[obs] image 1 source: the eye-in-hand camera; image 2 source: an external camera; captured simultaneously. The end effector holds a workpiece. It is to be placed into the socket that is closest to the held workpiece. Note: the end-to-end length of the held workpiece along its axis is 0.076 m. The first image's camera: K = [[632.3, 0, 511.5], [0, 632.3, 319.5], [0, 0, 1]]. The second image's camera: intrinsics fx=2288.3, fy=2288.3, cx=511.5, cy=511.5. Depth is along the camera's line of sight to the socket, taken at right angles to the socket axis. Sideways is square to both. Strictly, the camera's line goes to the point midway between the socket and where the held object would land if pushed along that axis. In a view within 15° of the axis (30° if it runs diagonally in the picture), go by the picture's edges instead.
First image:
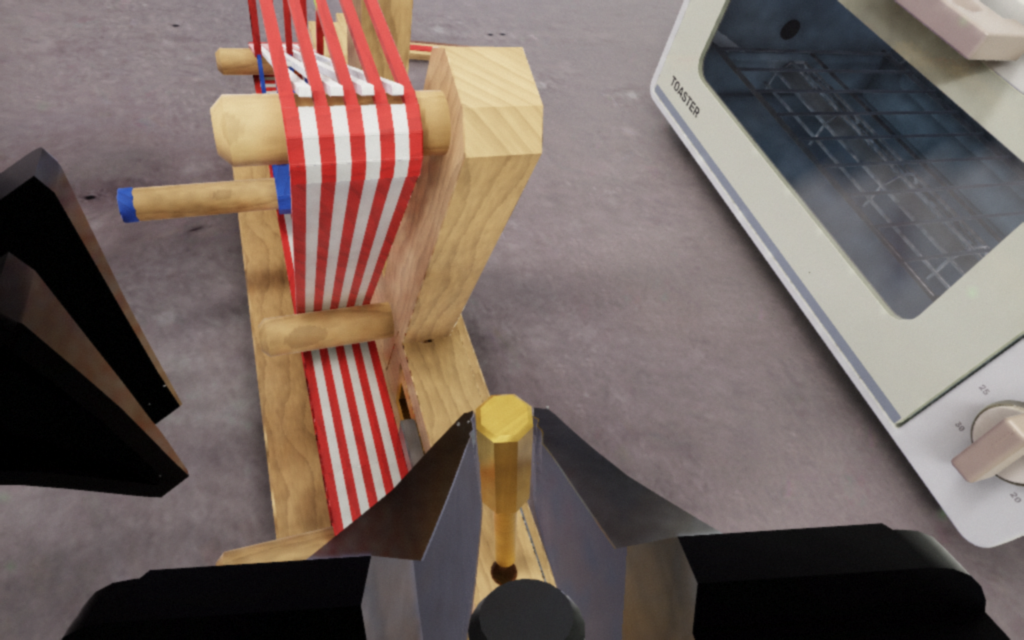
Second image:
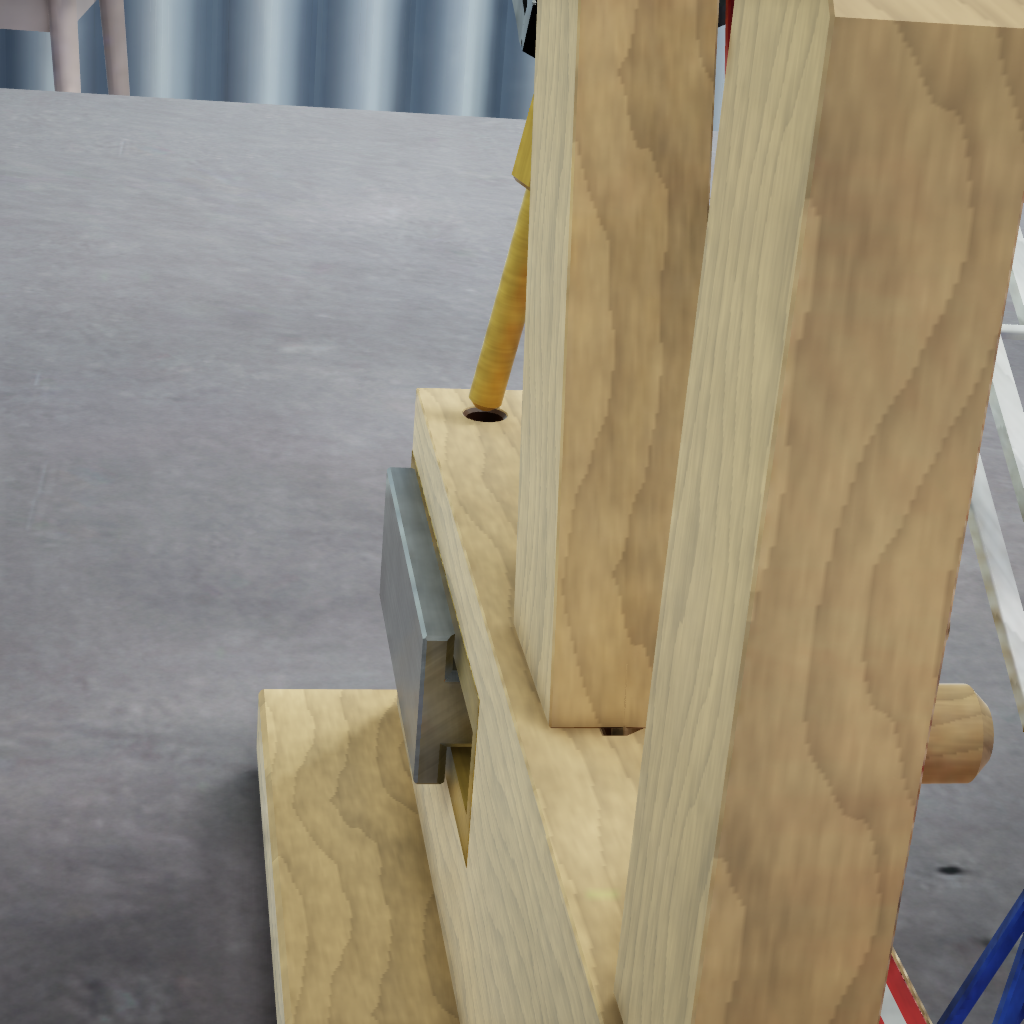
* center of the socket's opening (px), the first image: (504, 571)
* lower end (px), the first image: (505, 558)
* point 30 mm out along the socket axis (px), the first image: (526, 535)
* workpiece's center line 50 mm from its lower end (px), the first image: (504, 476)
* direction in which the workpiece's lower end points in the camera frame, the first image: [0.00, 0.67, 0.75]
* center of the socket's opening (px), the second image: (484, 414)
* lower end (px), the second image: (483, 406)
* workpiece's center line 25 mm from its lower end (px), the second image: (519, 277)
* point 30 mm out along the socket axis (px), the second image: (497, 250)
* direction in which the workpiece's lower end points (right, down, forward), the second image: [-0.25, 0.85, 0.45]
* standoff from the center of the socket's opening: 2.4 mm
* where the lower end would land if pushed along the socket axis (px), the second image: (482, 419)
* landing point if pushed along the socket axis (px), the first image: (503, 561)
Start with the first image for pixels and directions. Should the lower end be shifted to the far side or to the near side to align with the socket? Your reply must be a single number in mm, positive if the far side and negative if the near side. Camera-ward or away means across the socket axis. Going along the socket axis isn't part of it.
-2.5
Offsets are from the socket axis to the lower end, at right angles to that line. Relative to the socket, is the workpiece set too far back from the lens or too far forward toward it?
Too far back from the lens, 2.5 mm.
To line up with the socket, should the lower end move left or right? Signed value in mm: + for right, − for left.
+1.6
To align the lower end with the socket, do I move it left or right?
right
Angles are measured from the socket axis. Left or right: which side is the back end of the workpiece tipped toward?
Left
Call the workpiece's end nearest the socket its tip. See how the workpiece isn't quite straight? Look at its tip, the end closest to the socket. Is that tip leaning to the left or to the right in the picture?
Right
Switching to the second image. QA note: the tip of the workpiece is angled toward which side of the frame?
Left
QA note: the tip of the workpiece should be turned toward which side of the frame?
Right
